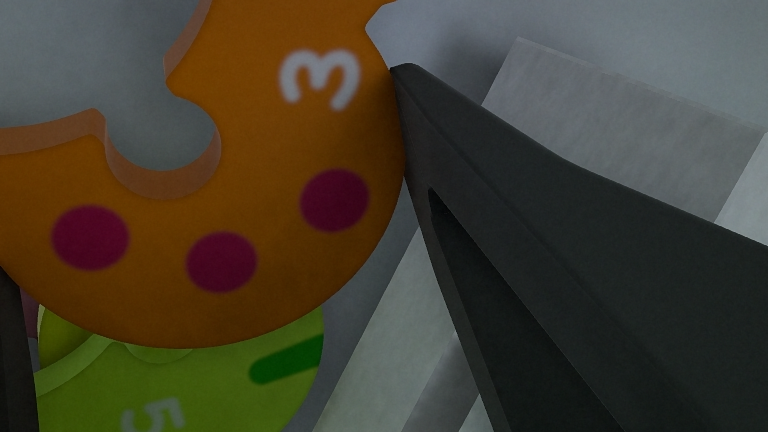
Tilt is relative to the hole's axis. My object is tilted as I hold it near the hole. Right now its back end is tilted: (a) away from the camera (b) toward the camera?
a
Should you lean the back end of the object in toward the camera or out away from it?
toward
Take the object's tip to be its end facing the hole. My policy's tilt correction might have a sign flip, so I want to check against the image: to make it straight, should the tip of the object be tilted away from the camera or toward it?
The tip should be tilted away from the camera.
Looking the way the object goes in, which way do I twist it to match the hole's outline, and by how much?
Counterclockwise, 12°
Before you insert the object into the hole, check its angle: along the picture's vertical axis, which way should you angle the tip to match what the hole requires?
Up
